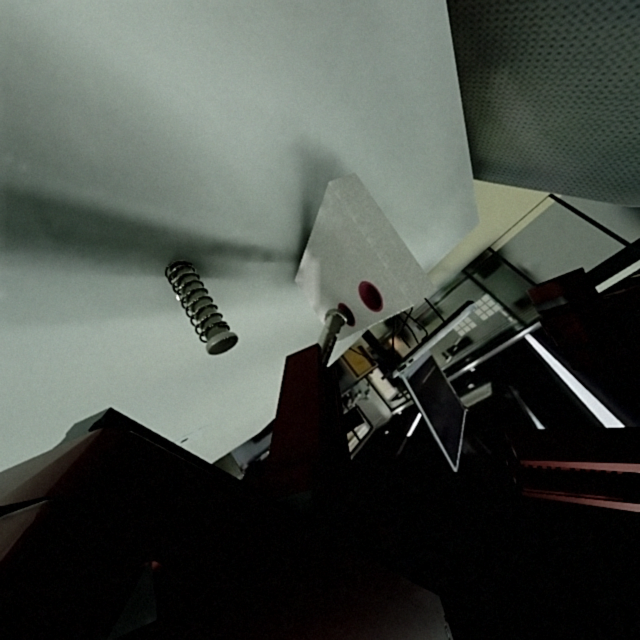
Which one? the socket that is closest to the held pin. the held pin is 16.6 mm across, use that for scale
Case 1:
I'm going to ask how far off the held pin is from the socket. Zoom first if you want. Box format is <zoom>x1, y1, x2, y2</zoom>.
<zoom>270, 280, 370, 380</zoom>
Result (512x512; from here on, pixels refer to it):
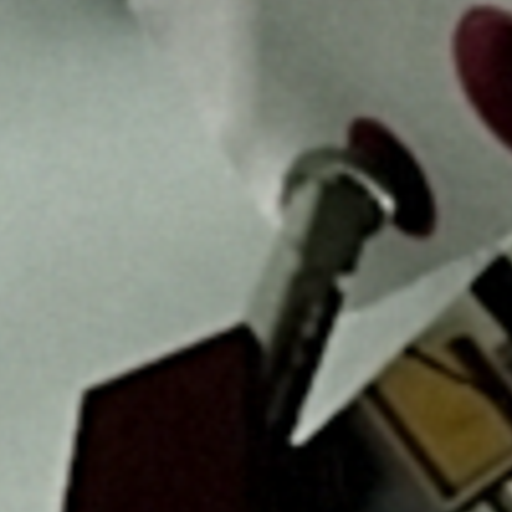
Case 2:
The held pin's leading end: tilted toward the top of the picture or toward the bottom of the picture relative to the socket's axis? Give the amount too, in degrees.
Up, 25 deg
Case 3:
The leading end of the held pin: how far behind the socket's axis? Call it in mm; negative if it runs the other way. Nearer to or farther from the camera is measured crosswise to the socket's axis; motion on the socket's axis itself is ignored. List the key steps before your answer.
Leading end at (342, 187), socket at (390, 178)
Gap along the axis ≈ 8.0 mm
Pushed straight in, it lands at (384, 160)
Its miss has a component of 4.8 px toward the viewer
Scale that way ≈ 3.01 px/mm
Offset = 4.8 / 3.01 = 1.6 mm
=> -1.6
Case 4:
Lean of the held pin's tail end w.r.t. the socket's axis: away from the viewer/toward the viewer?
Toward
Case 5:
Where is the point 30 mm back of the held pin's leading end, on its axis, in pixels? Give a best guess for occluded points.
(277, 345)
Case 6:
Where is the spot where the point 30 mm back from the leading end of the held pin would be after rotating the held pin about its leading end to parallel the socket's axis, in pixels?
(167, 294)
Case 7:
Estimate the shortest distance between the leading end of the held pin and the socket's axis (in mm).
3.1 mm
